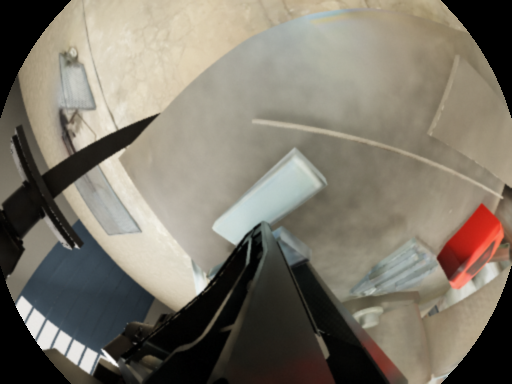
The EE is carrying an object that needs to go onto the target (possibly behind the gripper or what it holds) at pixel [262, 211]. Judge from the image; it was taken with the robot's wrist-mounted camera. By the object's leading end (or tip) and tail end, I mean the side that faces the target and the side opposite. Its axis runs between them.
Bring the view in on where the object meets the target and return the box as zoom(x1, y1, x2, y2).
zoom(130, 80, 390, 340)
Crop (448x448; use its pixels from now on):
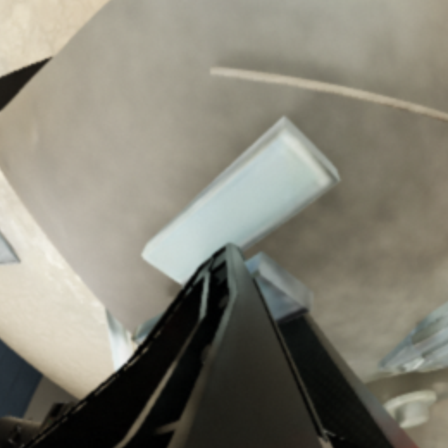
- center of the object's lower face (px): x=209, y=315
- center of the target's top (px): x=227, y=226
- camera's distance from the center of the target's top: 8.2 cm
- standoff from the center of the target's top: 10 mm
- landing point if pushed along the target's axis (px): x=214, y=290

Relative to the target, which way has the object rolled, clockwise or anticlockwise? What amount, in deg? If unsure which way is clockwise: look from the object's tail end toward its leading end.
1° anticlockwise

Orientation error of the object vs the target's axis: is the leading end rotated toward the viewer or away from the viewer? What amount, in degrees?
1° toward

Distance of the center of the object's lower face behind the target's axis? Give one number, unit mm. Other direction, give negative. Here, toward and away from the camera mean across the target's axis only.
27

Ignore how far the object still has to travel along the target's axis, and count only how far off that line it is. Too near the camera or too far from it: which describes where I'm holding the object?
Too far from it.

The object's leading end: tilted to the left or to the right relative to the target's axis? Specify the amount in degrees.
4° right
